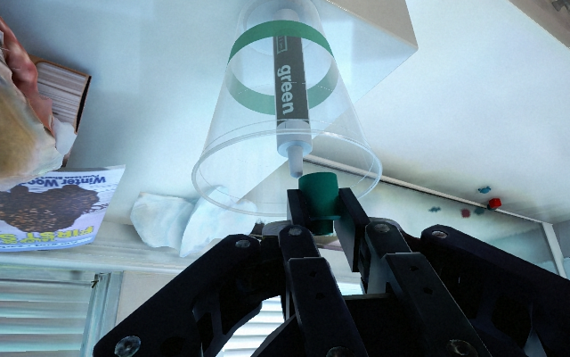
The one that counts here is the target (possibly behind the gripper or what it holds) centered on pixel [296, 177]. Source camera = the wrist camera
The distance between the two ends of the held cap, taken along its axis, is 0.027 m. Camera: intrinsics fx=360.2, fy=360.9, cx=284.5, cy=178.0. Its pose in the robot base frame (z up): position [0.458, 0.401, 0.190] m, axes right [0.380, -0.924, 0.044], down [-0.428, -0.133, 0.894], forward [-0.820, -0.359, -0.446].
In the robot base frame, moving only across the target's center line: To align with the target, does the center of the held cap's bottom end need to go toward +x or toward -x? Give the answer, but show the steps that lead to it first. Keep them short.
Move to the right ≈ -9.8 mm, along [0.46, -0.89, 0.00]
Move further from the camera ≈ 2.0 mm, along [-0.89, -0.46, 0.00]
x: -9.8 × 0.46 + 2.0 × -0.89 = -6.3 mm
So: -x
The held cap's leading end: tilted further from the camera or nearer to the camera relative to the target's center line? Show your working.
If it were straight, the held cap would be seen about 64° from end-on
It's seen about 74° from end-on
Its rear end leans 74 - 64 = 10° further from the camera, so its leading end points nearer to the camera
So: nearer
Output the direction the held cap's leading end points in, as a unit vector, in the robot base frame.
[0.17, 0.08, -0.98]
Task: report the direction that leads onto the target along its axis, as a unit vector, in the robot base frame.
[0.00, 0.00, -1.00]
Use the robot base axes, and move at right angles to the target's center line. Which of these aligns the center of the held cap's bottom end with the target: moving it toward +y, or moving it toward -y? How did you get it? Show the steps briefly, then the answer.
Move to the right ≈ -9.8 mm, along [0.46, -0.89, 0.00]
Move further from the camera ≈ 2.0 mm, along [-0.89, -0.46, 0.00]
y: -9.8 × -0.89 + 2.0 × -0.46 = 7.8 mm
So: +y
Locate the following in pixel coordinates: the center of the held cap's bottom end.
(317, 176)
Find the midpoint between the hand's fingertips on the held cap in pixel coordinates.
(317, 207)
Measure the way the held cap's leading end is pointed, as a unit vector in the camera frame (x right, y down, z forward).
[-0.05, -0.96, 0.27]
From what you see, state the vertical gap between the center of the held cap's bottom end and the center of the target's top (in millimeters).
1.5 mm
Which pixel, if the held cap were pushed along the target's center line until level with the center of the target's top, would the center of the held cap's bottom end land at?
(317, 173)
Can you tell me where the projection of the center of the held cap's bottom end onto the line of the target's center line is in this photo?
(296, 180)
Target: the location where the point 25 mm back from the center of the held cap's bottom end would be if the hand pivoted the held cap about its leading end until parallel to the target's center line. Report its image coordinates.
(322, 227)
